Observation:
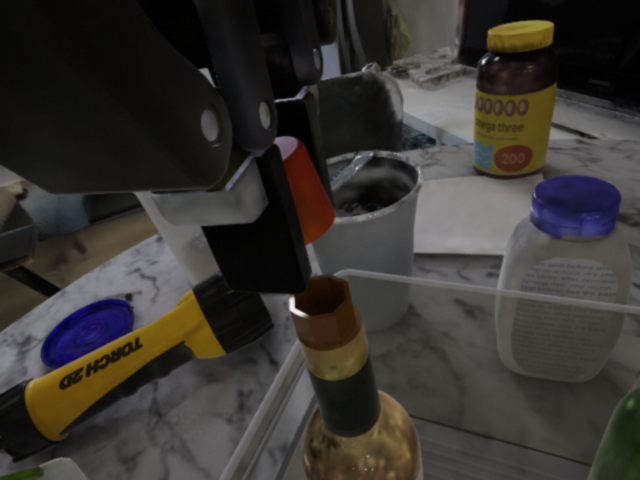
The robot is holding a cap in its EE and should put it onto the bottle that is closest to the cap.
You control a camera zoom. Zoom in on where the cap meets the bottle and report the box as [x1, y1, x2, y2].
[200, 170, 400, 370]
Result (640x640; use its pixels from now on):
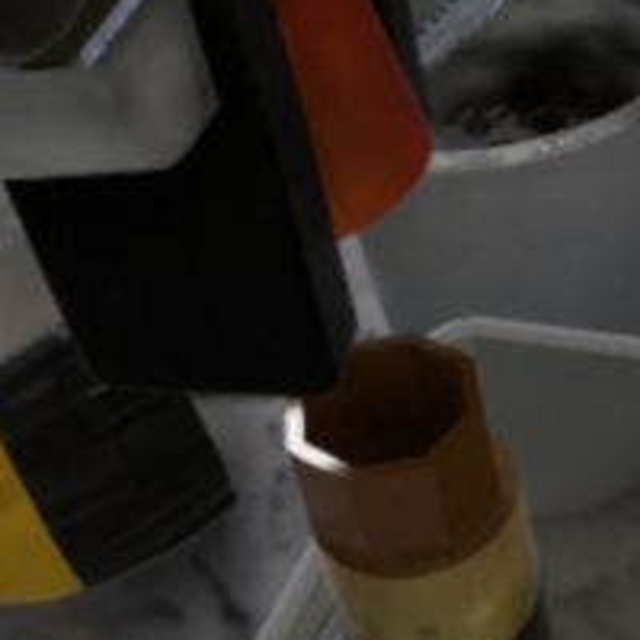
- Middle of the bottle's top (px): (382, 402)
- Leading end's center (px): (300, 181)
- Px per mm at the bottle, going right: 11.2
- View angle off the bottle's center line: 47°
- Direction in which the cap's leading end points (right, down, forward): [0.30, 0.79, 0.53]
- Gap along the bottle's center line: 21.4 mm
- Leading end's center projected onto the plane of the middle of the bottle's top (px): (352, 368)
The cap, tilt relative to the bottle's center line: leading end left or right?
Right
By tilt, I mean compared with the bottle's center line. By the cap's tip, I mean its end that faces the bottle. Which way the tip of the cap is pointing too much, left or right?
It points too much to the right.
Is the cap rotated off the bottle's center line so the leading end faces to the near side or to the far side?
Near side
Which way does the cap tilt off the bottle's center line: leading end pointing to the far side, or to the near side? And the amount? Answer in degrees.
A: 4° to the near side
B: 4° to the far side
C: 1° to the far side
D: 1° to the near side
A
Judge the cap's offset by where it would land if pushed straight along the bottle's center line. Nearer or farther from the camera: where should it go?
nearer
